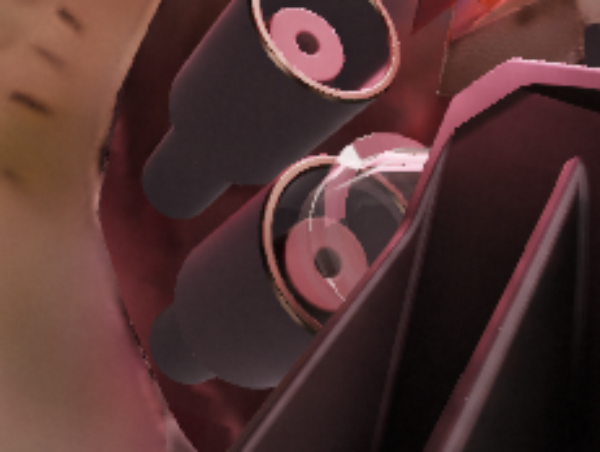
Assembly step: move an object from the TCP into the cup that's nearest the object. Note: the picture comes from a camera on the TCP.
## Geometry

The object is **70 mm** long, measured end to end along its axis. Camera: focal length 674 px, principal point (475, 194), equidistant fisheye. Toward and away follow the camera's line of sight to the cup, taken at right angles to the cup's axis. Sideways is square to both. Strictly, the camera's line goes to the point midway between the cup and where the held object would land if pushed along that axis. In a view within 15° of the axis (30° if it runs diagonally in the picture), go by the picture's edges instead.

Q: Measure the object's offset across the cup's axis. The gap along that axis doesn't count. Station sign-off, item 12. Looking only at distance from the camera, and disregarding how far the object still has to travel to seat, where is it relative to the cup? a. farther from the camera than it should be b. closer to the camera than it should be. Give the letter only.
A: b

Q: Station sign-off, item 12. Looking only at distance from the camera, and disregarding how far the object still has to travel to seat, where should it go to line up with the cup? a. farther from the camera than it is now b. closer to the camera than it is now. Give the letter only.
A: a

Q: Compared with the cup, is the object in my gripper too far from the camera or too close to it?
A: It's too close to the camera.

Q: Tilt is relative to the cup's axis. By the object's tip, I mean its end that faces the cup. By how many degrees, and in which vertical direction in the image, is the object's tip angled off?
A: 4° up

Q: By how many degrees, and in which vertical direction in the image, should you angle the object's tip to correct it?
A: 4° down

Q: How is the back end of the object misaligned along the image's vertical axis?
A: Tilted down
